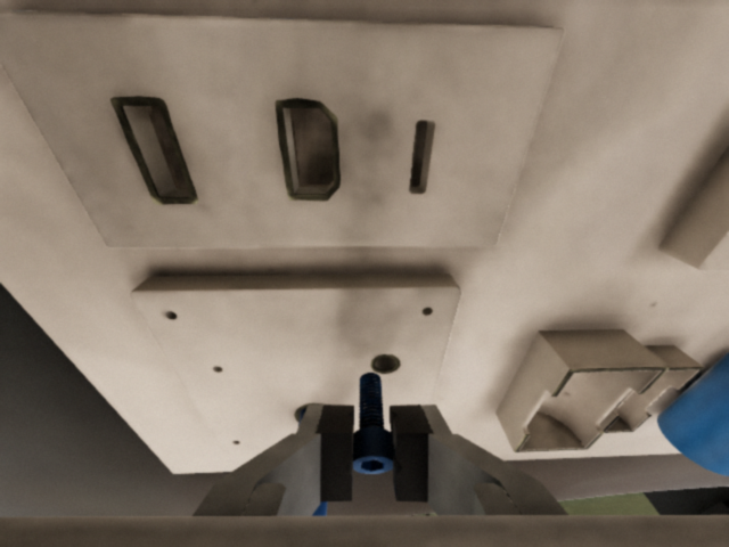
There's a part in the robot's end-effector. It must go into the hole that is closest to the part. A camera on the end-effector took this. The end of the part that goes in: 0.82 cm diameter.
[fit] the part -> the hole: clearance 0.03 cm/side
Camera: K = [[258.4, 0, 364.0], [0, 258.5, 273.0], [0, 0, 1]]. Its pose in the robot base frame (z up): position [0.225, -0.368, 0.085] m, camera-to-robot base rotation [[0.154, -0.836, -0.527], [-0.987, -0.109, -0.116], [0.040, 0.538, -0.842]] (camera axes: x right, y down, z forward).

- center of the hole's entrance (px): (385, 364)
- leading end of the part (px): (370, 379)
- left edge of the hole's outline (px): (374, 365)
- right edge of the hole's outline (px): (396, 363)
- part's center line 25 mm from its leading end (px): (372, 454)
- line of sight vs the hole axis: 52°
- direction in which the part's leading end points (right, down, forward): [-0.01, -0.56, 0.83]
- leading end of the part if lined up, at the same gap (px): (388, 384)

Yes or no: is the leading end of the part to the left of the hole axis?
yes

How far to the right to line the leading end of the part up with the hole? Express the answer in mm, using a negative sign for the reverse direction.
7

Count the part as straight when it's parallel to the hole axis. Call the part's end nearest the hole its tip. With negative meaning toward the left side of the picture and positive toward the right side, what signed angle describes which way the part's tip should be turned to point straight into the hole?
-2°

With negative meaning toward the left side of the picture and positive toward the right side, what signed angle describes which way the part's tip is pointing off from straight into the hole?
+2°

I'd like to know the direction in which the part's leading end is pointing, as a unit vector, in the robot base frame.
[0.03, -0.02, -1.00]

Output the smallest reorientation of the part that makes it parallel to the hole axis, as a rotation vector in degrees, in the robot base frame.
[1, 2, 0]

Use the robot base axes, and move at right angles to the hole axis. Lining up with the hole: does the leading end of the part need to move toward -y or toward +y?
-y

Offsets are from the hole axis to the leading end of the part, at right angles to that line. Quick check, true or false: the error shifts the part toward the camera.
True

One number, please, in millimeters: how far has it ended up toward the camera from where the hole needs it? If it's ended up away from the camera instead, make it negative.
+4 mm
